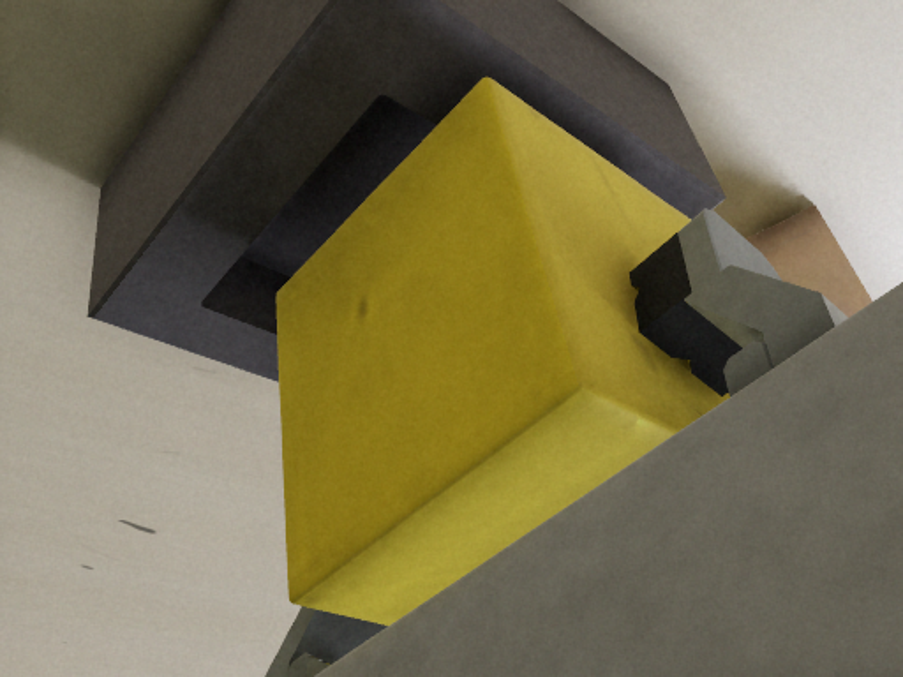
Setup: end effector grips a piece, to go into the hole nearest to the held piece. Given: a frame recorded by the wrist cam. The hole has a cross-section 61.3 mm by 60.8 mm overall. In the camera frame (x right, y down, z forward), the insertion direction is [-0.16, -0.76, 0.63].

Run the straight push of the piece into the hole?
No. Move the piece 16.1 mm to the left and 7.2 mm further from the camera. Then guide it straight in.
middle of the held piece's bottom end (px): (493,260)
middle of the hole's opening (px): (411,268)
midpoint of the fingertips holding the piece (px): (531,388)
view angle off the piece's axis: 46°
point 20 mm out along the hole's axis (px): (425,344)
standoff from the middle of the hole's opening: 9.5 mm
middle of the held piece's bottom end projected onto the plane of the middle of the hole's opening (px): (484,226)
